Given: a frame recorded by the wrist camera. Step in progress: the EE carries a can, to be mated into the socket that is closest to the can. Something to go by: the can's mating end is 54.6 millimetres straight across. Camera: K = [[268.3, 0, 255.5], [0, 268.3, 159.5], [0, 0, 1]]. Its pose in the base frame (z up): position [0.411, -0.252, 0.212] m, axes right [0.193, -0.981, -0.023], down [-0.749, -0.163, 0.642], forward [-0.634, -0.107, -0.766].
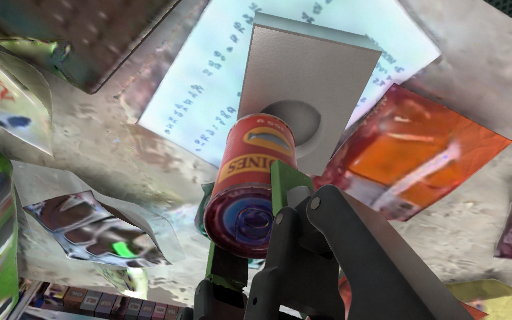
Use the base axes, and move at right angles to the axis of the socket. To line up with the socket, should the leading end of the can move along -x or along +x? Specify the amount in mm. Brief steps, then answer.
Move right ≈ 21.6 mm, along [0.27, -0.96, 0.00]
Move to the far side ≈ -8.2 mm, along [-0.96, -0.27, 0.00]
x: 21.6 × 0.27 + -8.2 × -0.96 = 13.7 mm
Answer: +x, 13.7 mm

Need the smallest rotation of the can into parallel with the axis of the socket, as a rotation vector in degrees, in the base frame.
[3, -6, 0]

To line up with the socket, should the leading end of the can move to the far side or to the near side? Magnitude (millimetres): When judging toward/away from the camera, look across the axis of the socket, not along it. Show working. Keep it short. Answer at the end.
Leading end at (260, 145), socket at (287, 132)
Gap along the axis ≈ 3.5 mm
Pushed straight in, it lands at (260, 142)
Its miss has a component of 8.5 px to the far side
Scale that way ≈ 1.04 px/mm
Offset = 8.5 / 1.04 = 8.2 mm
Answer: near side, 8.2 mm

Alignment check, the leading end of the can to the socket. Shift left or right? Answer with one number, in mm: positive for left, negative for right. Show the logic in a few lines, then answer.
Leading end at (260, 145), socket at (287, 132)
Gap along the axis ≈ 3.5 mm
Pushed straight in, it lands at (260, 142)
Its miss has a component of 27.4 px left
Scale that way ≈ 1.27 px/mm
Offset = 27.4 / 1.27 = 21.6 mm
Answer: -21.6

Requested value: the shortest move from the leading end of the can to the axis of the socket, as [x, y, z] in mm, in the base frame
[13.8, -18.5, 0.0]

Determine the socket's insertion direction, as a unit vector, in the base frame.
[0.00, 0.00, -1.00]

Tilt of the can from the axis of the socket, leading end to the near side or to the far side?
far side

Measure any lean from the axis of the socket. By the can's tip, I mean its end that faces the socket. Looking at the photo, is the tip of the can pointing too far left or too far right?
It's pointing too far right.

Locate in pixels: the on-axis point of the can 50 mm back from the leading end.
(257, 184)

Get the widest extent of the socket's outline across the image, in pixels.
73 px

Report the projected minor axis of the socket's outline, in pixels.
60 px

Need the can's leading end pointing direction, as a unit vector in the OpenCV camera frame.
[0.06, -0.54, 0.84]

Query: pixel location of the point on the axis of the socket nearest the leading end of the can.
(288, 135)
